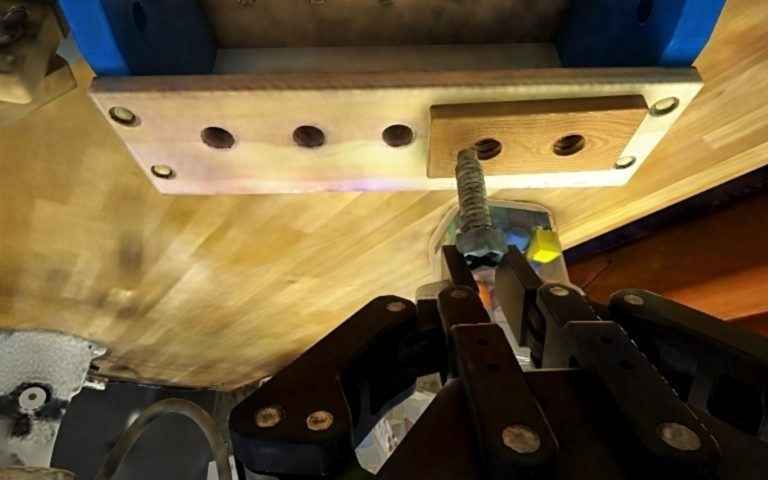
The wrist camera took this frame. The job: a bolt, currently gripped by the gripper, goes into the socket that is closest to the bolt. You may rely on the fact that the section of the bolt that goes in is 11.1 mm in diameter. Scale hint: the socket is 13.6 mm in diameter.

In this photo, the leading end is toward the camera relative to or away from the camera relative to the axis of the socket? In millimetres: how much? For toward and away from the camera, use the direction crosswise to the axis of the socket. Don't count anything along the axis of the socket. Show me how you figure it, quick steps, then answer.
Leading end at (466, 154), socket at (486, 150)
Gap along the axis ≈ 6.1 mm
Pushed straight in, it lands at (465, 143)
Its miss has a component of 10.9 px toward the camera
Scale that way ≈ 1.48 px/mm
Offset = 10.9 / 1.48 = 7.4 mm
Answer: toward, 7.4 mm

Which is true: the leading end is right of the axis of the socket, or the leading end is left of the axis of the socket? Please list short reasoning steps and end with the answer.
Leading end at (466, 154), socket at (486, 150)
Gap along the axis ≈ 6.1 mm
Pushed straight in, it lands at (465, 143)
Its miss has a component of 19.6 px left
Scale that way ≈ 2.35 px/mm
Offset = 19.6 / 2.35 = 8.3 mm
Answer: left

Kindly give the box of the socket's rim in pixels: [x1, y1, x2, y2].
[470, 139, 501, 159]

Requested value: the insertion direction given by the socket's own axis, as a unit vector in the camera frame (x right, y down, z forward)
[-0.03, -0.87, 0.49]

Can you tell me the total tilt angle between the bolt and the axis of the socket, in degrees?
1 degree
